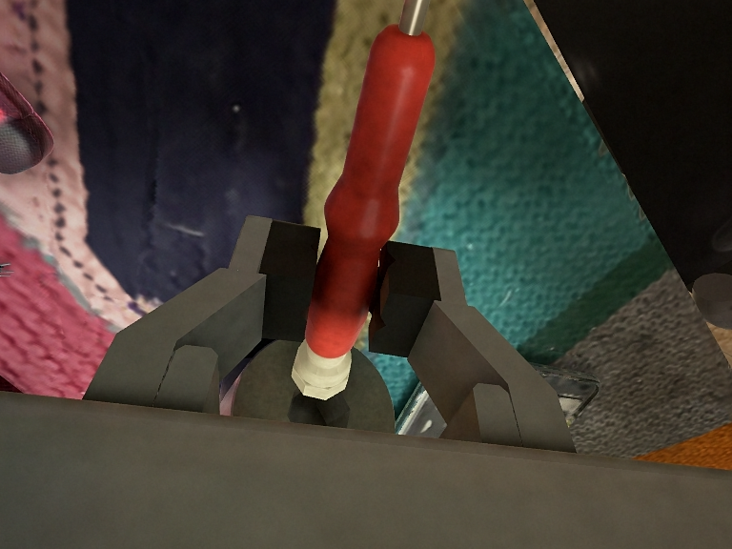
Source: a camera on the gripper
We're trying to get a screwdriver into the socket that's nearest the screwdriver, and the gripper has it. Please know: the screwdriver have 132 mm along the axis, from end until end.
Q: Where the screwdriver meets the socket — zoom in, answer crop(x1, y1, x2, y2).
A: crop(220, 210, 530, 520)
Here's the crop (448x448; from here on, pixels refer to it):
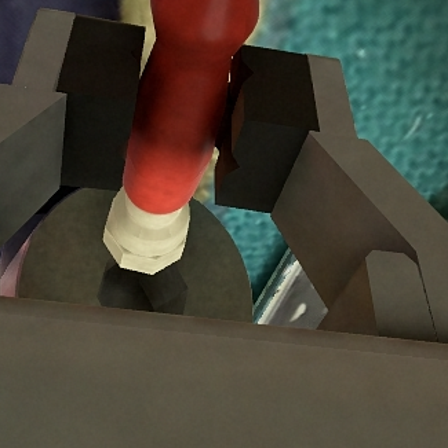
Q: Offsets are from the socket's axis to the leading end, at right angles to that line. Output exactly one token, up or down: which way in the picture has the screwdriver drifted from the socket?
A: up
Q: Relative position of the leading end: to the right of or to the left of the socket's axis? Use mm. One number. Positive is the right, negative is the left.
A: -3.4
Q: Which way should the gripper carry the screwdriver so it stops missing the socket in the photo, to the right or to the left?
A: It should carry it to the right.
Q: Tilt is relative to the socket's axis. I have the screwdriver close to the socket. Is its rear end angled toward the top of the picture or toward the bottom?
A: Top
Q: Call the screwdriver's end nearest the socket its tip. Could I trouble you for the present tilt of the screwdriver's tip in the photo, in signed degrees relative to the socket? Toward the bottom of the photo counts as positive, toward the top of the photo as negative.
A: +9°
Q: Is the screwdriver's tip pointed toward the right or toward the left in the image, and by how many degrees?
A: Toward the right, 14°
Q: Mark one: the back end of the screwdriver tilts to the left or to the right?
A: left
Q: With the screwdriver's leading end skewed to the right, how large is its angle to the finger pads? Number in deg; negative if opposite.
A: 0
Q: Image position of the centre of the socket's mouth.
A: [144, 292]
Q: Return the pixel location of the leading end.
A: [144, 237]
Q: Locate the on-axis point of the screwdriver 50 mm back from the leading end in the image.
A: [190, 59]
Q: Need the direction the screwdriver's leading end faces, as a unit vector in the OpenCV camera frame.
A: [-0.20, 0.64, 0.74]
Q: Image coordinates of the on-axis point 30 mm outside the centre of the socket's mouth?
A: [211, 246]
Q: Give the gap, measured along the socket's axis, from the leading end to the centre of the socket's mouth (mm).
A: 7.9 mm
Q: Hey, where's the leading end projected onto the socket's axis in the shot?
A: [159, 282]
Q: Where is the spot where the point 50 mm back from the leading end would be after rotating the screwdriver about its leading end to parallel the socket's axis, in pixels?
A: [279, 120]
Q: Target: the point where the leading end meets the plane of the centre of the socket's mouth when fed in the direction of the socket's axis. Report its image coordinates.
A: [130, 249]
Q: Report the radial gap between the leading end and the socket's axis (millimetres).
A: 8.9 mm
